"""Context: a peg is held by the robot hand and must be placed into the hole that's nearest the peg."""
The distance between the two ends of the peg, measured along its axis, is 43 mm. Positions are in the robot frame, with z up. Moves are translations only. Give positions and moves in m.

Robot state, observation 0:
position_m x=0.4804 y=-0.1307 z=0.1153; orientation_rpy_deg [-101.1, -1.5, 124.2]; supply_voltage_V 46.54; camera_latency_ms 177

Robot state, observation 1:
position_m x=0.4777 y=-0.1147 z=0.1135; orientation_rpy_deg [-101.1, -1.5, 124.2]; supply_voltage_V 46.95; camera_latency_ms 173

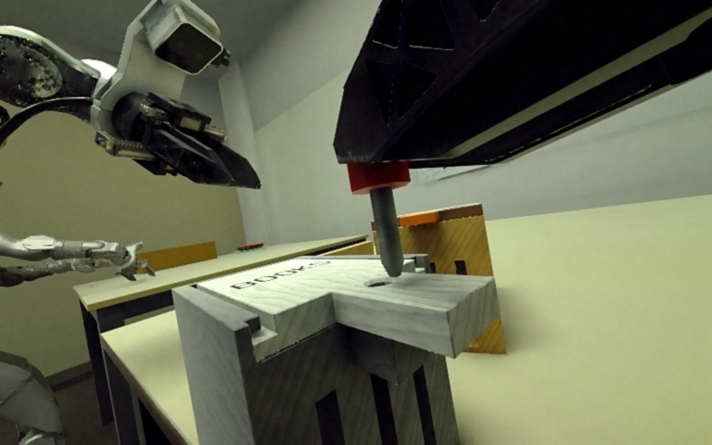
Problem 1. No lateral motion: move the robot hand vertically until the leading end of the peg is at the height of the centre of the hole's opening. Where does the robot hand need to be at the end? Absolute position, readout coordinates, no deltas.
x=0.4777 y=-0.1147 z=0.1112
